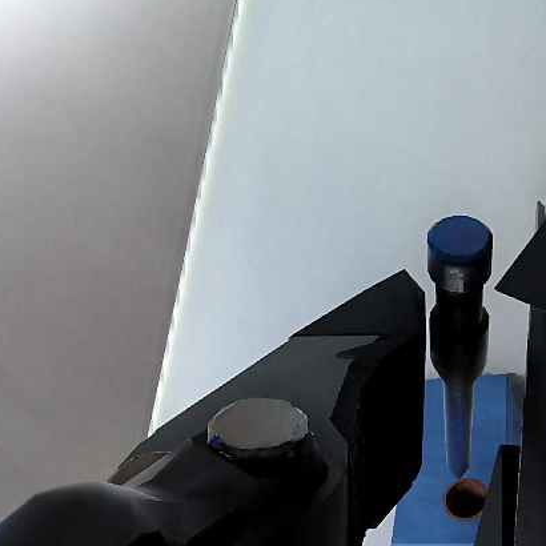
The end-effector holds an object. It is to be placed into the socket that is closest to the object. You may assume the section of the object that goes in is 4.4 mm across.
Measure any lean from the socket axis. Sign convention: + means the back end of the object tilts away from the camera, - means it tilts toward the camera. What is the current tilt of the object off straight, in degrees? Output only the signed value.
-9
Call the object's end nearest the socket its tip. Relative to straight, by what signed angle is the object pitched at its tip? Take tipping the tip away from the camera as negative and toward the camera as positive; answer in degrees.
-9°
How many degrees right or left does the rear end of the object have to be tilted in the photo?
11° left.
